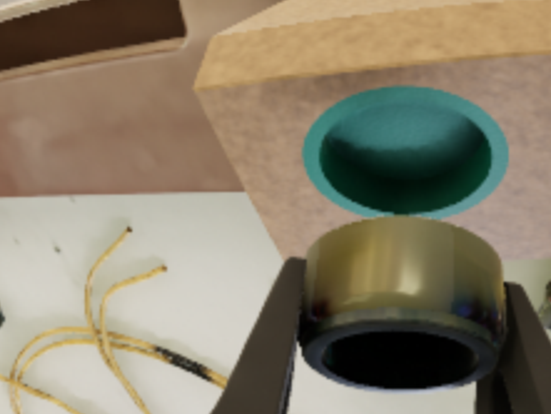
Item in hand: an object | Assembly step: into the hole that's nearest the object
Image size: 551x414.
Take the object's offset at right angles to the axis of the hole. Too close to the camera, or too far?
Too close.
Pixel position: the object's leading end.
(402, 269)
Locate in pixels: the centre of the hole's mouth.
(405, 162)
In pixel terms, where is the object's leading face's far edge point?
(402, 314)
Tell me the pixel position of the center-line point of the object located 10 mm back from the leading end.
(401, 320)
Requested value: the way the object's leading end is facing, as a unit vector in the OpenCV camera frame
[0.04, -0.80, 0.59]
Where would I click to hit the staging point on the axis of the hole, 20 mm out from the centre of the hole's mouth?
(404, 240)
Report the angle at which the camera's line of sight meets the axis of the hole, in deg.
49.0°
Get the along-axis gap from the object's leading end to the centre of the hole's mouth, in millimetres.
29.9 mm
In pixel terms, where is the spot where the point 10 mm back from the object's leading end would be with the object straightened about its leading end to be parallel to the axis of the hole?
(402, 320)
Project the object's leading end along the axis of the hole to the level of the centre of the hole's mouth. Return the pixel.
(404, 145)
